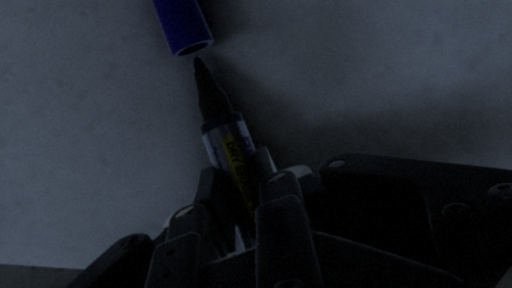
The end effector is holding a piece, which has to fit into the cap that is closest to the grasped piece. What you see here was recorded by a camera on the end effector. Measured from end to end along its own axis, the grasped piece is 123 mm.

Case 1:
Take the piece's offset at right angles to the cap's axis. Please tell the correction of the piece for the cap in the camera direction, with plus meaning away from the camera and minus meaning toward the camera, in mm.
-4.7 mm

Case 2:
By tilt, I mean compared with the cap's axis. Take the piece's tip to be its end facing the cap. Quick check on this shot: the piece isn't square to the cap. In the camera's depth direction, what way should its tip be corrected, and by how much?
Toward the camera, 13.1°
